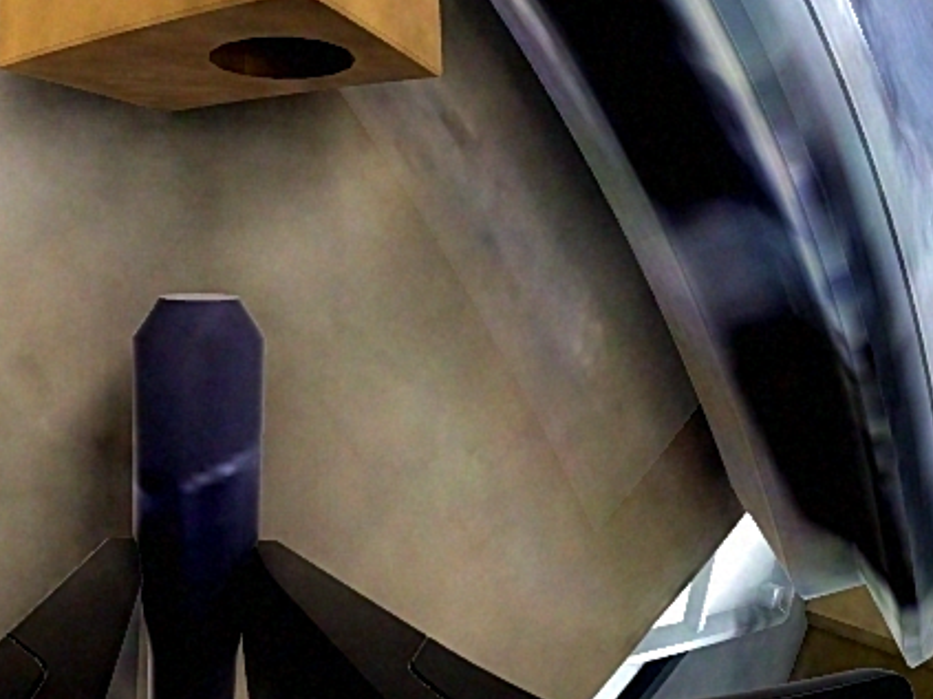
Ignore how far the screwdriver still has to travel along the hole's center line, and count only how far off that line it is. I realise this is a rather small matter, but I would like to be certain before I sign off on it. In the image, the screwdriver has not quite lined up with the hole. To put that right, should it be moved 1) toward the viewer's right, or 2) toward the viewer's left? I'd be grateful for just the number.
1
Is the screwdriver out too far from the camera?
Yes
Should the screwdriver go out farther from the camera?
No
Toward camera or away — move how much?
5 mm toward the camera.
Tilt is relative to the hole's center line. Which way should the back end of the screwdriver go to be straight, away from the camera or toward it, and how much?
Toward the camera, 6 degrees.
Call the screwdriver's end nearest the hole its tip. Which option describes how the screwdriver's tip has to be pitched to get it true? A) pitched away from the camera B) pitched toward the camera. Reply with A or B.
A
